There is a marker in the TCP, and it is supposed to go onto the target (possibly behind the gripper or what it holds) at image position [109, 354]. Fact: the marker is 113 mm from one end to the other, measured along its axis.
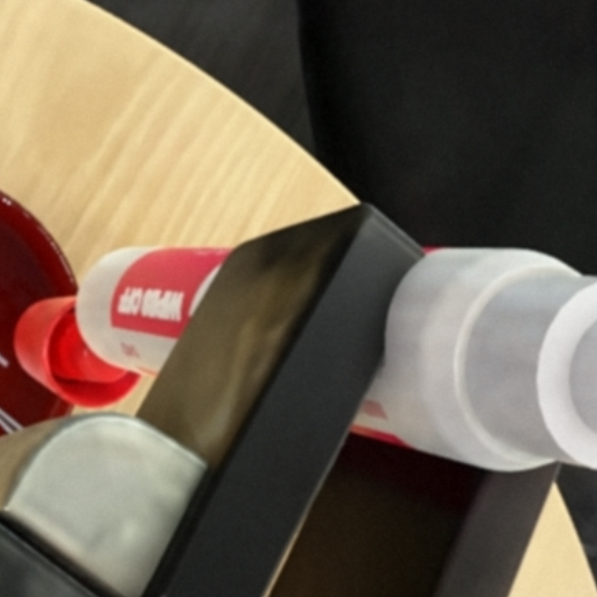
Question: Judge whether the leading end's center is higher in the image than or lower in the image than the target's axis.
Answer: higher

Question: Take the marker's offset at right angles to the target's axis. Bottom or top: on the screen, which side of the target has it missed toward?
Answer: top

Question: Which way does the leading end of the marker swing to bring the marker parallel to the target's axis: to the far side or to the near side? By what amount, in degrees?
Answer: near side, 4°

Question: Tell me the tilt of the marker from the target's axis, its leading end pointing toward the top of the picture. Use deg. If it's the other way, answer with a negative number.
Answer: 1

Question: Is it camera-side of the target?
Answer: Yes.

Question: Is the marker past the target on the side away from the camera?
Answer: No
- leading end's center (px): (131, 307)
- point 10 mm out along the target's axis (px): (133, 359)
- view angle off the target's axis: 22°
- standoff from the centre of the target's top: 12.1 mm
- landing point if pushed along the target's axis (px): (102, 304)
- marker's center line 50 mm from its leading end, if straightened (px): (310, 325)
